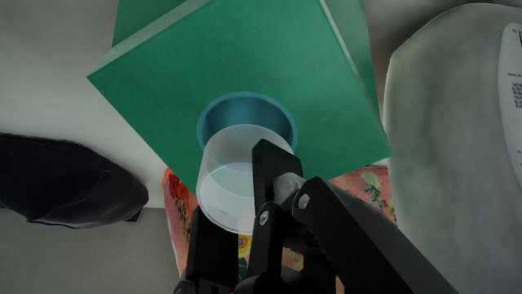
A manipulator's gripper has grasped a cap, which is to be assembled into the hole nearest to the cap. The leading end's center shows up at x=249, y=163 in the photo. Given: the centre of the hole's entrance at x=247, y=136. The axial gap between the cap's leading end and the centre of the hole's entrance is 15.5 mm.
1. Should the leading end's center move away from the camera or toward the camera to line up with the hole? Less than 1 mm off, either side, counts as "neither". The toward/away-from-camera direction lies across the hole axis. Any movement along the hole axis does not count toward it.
Toward

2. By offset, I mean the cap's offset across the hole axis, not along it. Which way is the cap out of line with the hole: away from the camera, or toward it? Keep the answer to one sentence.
It is out of line away from the camera.
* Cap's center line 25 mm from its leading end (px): x=244, y=198
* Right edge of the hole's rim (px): x=293, y=142
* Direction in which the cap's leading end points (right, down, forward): [0.06, -0.58, 0.81]
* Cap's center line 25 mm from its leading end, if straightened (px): x=245, y=200
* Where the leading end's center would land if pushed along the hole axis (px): x=251, y=144
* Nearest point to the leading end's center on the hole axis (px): x=244, y=155
